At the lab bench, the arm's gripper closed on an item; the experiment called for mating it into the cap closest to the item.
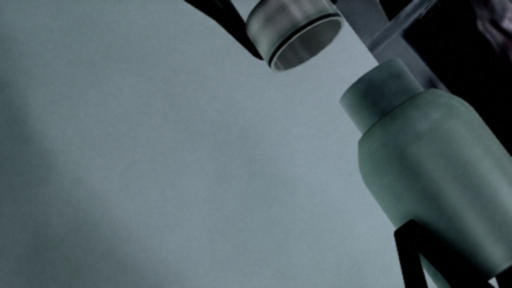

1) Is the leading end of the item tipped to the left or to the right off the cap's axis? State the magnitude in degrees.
left, 1.0 degrees
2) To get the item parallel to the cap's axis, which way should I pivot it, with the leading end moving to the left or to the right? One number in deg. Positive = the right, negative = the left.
1.0
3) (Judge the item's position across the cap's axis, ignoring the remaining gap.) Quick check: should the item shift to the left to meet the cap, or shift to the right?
It should shift to the left.
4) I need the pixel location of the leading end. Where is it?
[370, 81]
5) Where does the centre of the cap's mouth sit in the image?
[307, 45]
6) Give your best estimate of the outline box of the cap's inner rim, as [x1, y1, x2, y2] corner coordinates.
[273, 19, 341, 70]
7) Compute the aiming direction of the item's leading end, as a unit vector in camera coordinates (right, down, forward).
[-0.54, -0.80, 0.27]
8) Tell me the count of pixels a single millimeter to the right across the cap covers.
1.7
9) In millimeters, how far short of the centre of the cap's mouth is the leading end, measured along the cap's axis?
40.3 mm
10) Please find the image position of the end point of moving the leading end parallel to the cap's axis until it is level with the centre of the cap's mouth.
[331, 26]
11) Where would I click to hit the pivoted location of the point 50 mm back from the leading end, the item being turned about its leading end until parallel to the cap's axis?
[421, 154]
